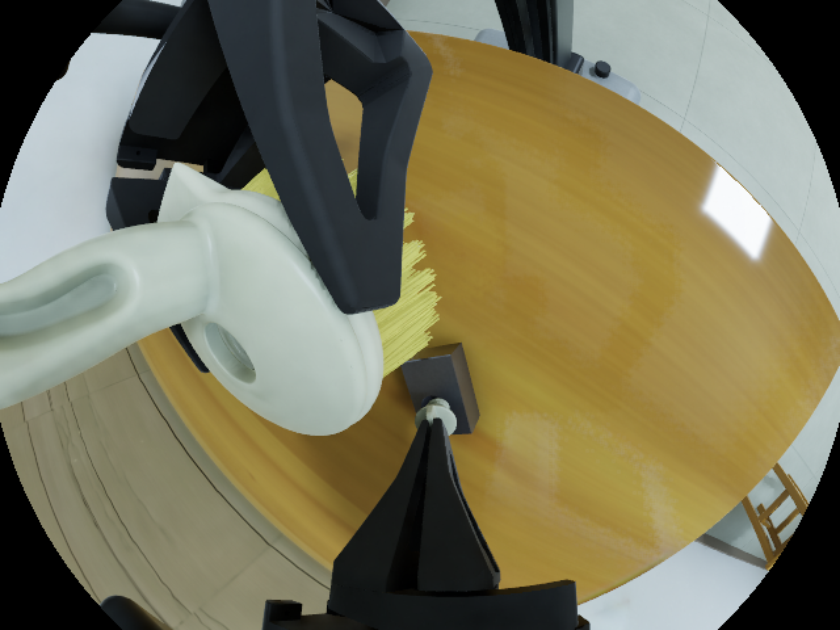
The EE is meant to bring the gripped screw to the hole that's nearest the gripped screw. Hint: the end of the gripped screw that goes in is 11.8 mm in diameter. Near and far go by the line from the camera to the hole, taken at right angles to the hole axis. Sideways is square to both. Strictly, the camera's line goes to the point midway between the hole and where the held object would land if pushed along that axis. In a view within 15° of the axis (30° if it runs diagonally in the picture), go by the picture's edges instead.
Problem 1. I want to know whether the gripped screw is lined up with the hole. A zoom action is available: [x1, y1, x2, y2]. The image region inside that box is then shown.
[370, 320, 510, 460]
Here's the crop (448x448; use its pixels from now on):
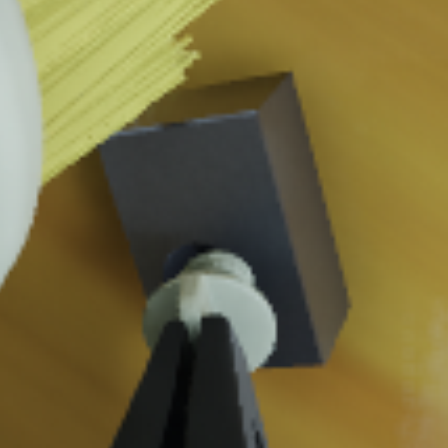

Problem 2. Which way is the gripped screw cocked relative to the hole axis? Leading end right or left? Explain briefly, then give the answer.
Leading end at (218, 276)
10 mm back along its center line: (213, 310)
If it were straight, that would be at (197, 307)
The difference has a component of 15.0 px right
At about 6.43 px/mm, that's 15.0 / 6.43 = 2.3 mm
Its back end leans asin(2.3 / 10) = 13° that way, so its leading end points left
So: Left

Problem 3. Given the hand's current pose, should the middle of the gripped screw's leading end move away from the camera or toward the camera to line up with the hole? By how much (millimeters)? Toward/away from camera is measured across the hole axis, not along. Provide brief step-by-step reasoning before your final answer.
Leading end at (218, 276), hole at (203, 282)
Gap along the axis ≈ 1.6 mm
Pushed straight in, it lands at (222, 272)
Its miss has a component of 18.8 px toward the camera
Scale that way ≈ 4.84 px/mm
Offset = 18.8 / 4.84 = 3.9 mm
So: 3.9 mm away
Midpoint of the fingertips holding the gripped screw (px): (205, 332)
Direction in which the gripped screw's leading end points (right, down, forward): [0.14, -0.26, 0.96]
